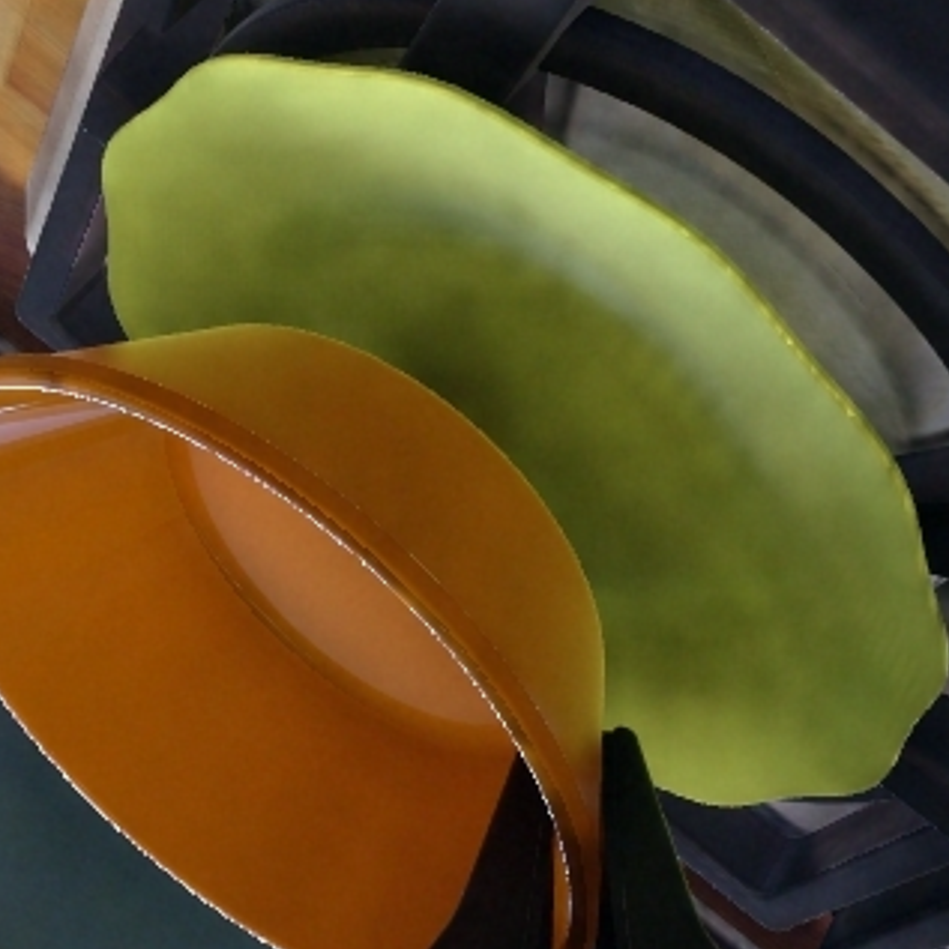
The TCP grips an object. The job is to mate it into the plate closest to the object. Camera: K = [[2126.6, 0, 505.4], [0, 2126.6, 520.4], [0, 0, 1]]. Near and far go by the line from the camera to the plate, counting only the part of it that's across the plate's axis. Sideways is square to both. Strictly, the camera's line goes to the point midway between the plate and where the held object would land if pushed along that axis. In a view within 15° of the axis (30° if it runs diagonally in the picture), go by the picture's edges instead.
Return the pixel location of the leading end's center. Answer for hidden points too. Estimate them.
(385,537)
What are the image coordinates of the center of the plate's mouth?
(480,475)
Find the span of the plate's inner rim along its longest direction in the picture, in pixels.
790 px
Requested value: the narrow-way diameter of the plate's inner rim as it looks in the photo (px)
418 px
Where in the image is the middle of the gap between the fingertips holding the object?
(582,779)
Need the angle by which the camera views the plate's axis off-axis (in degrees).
59°
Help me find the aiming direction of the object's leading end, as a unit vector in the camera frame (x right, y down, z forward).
[0.54, -0.63, 0.56]
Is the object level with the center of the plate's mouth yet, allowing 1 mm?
No
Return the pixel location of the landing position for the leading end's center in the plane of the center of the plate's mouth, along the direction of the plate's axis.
(443,465)
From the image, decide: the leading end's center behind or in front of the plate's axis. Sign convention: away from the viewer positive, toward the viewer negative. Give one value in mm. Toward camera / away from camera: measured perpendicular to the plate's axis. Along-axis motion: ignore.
3.0
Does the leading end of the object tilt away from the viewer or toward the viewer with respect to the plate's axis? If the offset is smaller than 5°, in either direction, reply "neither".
neither
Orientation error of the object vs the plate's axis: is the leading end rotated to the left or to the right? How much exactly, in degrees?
Right, 2°
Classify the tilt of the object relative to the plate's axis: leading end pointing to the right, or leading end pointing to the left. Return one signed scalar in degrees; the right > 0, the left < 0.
2
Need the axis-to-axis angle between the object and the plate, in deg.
4°
